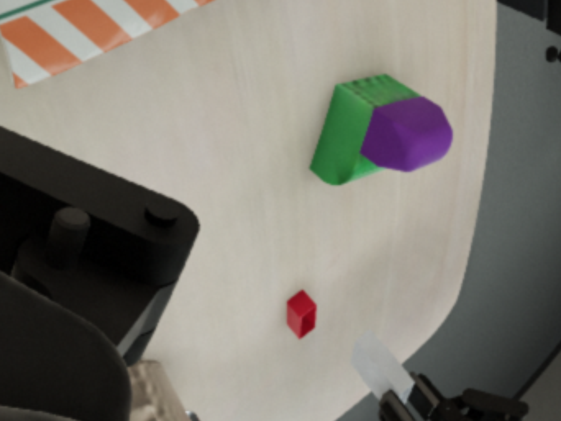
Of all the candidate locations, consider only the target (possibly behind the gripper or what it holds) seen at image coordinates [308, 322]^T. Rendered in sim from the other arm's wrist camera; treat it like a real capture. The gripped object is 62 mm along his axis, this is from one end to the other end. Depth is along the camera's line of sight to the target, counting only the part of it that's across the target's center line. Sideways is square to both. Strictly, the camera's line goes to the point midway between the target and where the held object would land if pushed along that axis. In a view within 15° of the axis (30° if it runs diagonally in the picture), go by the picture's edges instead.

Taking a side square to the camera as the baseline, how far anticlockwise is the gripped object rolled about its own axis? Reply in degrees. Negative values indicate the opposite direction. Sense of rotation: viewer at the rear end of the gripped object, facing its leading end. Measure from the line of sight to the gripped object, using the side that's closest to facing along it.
-25

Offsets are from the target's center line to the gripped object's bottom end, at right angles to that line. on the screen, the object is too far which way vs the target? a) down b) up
b
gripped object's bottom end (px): (359, 346)
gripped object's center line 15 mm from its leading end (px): (370, 358)
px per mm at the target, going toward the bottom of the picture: 1.3
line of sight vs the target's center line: 66°
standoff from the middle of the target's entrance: 5.3 cm
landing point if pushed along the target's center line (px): (323, 305)
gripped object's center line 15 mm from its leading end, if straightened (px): (370, 358)
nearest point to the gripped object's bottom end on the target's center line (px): (342, 364)
